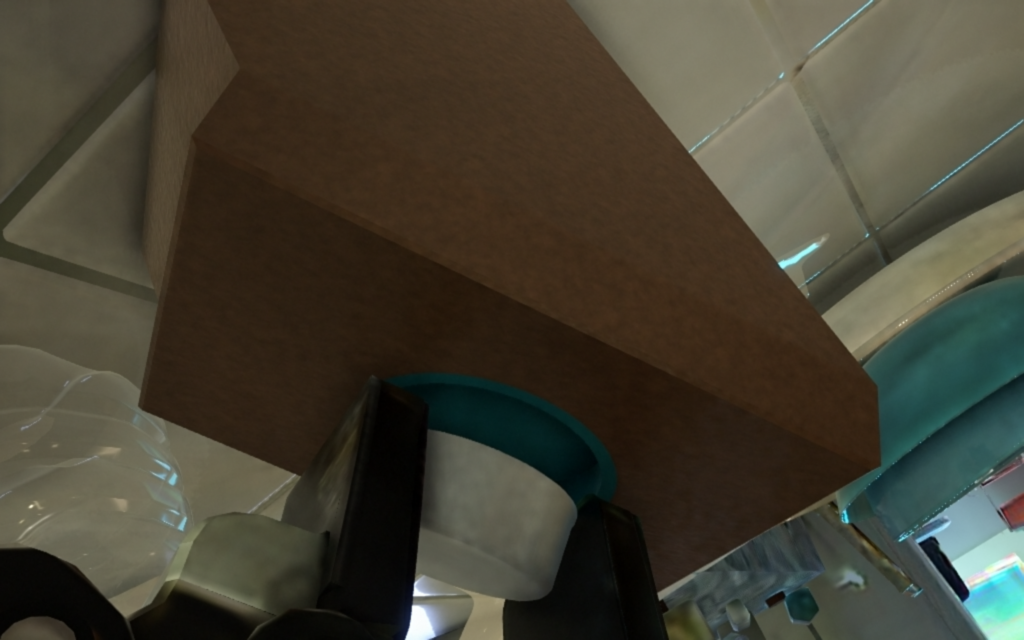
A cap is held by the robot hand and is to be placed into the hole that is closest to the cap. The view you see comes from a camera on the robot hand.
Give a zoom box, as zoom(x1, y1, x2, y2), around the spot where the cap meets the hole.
zoom(260, 170, 720, 630)
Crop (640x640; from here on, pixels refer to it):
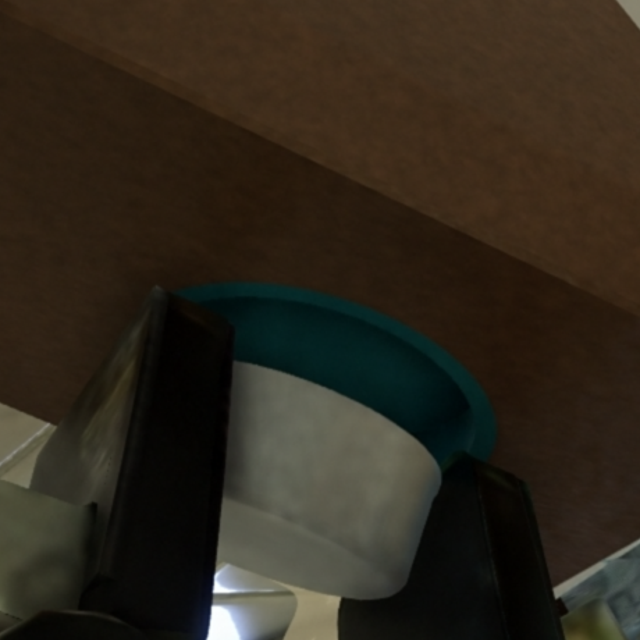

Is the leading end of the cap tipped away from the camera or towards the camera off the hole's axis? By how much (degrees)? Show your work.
If it were straight, the cap would be seen about 61° from end-on
It's seen about 72° from end-on
Its rear end leans 72 - 61 = 11° away from the camera, so its leading end points towards the camera
Final answer: Towards, 11 deg

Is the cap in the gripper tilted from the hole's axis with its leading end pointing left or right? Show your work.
Leading end at [294, 429]
10 mm back along its center line: [255, 534]
If it were straight, that would be at [265, 529]
The difference has a component of 8.4 px left
At about 11.61 px/mm, that's 8.4 / 11.61 = 0.7 mm
Its rear end leans asin(0.7 / 10) = 4° that way, so its leading end points right
Final answer: Right

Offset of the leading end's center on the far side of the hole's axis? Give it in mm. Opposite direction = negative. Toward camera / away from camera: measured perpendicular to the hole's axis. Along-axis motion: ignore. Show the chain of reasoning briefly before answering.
Leading end at [294, 429], hole at [305, 401]
Gap along the axis ≈ 4.9 mm
Pushed straight in, it lands at [308, 384]
Its miss has a component of 16.4 px towards the camera
Scale that way ≈ 5.51 px/mm
Offset = 16.4 / 5.51 = 3.0 mm
Final answer: -3.0

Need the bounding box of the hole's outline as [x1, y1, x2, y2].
[142, 296, 474, 488]

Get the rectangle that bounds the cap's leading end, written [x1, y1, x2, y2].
[151, 355, 442, 495]

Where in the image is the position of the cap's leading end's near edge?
[307, 377]

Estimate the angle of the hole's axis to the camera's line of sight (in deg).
60 deg

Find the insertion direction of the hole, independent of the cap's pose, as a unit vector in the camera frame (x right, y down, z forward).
[0.22, -0.74, 0.63]

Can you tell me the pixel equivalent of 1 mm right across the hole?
10.5

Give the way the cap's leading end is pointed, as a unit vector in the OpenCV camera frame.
[0.32, -0.82, 0.47]
